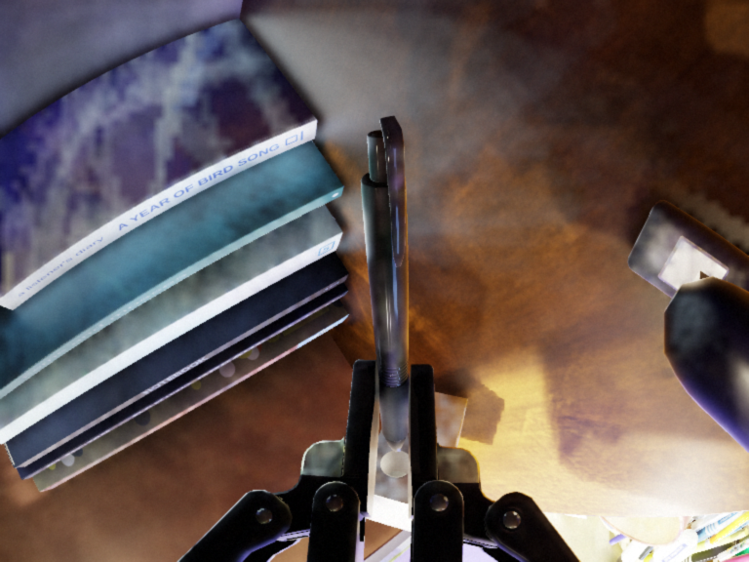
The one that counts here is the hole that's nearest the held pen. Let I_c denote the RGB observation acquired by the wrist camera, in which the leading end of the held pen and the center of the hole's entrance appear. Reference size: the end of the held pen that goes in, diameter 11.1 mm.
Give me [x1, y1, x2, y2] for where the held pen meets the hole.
[360, 400, 460, 500]
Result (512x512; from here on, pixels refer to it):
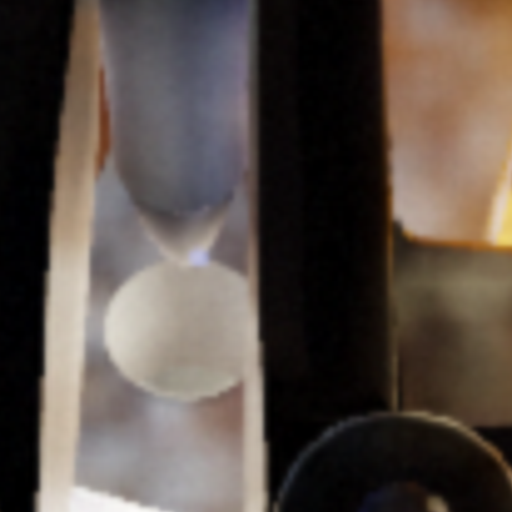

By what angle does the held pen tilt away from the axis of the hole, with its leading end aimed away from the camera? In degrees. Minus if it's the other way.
5

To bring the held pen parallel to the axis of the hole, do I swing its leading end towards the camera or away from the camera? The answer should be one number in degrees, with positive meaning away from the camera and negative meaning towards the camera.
-5

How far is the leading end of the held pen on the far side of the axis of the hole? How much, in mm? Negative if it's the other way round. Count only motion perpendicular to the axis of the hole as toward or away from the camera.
6

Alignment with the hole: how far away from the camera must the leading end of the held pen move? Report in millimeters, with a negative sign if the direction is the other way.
-6
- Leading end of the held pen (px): (185, 263)
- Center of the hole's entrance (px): (186, 327)
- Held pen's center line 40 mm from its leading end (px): (176, 38)
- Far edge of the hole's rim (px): (184, 258)
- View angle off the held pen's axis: 24°
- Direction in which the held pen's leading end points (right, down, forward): [0.06, 0.77, 0.64]
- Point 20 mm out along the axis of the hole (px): (183, 215)

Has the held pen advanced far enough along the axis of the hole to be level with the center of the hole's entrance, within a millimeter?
Yes
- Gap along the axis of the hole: 1 mm
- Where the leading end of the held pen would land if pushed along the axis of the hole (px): (185, 266)
